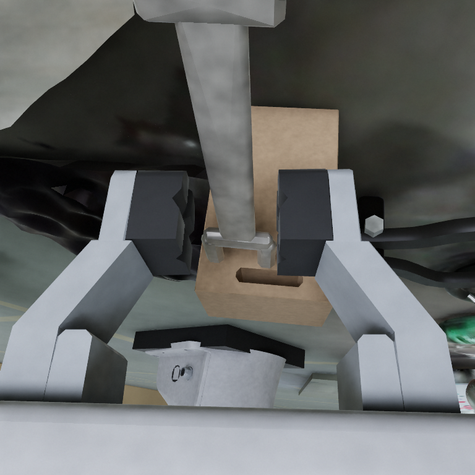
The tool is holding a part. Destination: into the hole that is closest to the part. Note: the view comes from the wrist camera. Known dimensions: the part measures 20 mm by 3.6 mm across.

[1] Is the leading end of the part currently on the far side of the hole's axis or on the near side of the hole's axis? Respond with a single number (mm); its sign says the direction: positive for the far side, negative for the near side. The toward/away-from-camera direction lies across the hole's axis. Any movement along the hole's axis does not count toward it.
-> 1.9
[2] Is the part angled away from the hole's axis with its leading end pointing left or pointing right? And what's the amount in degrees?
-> left, 0.7°
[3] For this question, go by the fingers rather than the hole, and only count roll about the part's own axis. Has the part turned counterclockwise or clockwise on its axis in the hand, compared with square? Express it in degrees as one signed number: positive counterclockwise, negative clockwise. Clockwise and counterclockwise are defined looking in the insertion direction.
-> -5.8
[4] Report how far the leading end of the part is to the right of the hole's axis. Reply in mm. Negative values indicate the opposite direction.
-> -8.2
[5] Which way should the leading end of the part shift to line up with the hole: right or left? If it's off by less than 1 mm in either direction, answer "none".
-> right
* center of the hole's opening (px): x=269, y=277
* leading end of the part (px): x=241, y=260
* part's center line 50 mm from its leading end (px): x=229, y=166
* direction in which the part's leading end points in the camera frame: [0.05, 0.41, 0.91]
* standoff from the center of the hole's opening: 11.3 mm
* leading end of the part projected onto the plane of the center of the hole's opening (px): x=243, y=273
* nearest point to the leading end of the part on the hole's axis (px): x=269, y=265
